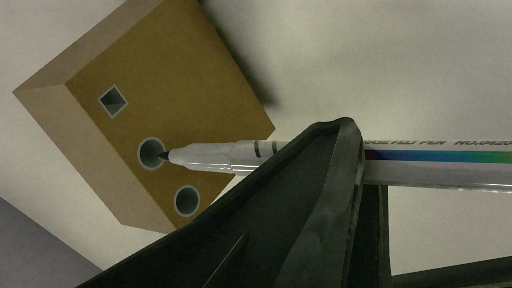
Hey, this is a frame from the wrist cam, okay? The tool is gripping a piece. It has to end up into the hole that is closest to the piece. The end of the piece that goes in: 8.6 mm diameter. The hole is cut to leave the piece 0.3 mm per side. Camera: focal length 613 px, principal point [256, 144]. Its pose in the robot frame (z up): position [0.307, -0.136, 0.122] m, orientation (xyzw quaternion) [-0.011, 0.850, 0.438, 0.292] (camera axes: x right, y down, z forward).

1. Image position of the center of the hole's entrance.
[151, 153]
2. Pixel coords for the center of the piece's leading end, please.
[159, 155]
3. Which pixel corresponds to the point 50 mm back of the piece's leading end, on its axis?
[278, 159]
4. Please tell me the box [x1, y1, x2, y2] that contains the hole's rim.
[139, 139, 163, 167]
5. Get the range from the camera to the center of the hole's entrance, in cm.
20.3 cm
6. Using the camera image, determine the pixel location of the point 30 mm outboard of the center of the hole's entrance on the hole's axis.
[207, 155]
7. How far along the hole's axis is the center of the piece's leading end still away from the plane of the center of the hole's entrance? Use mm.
4.2 mm
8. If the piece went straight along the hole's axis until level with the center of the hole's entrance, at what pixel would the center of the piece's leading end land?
[152, 155]
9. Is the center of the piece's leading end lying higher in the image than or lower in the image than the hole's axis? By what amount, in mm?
lower, 0.6 mm
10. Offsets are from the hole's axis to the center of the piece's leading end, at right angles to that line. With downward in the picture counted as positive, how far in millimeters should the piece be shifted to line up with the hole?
-0.6 mm
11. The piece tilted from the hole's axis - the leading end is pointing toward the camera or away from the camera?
toward
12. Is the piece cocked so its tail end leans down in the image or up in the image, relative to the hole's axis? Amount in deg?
0°
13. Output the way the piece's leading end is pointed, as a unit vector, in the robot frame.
[0.94, 0.33, 0.07]
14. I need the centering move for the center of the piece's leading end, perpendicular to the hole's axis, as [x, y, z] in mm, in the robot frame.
[0.2, -0.5, -0.3]
